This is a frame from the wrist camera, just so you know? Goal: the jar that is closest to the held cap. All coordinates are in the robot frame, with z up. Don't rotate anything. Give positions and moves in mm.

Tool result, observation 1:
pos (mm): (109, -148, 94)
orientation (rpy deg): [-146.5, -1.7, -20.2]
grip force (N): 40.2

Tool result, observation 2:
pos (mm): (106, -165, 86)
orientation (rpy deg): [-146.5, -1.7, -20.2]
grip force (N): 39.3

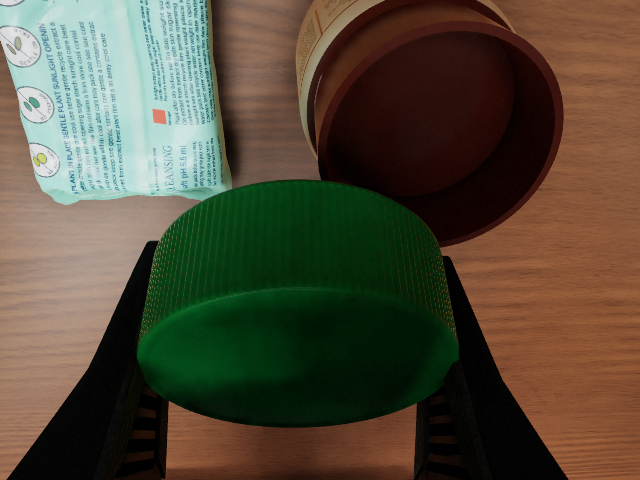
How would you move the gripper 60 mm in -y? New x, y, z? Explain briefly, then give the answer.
Now at (106, -165, 86)
Move by (0, -60, 0)
x: 106 + 0 = 106
y: -165 - 60 = -225
z: 86 + 0 = 86
Final answer: (106, -225, 86)

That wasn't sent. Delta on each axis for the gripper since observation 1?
(-3, -17, -8)
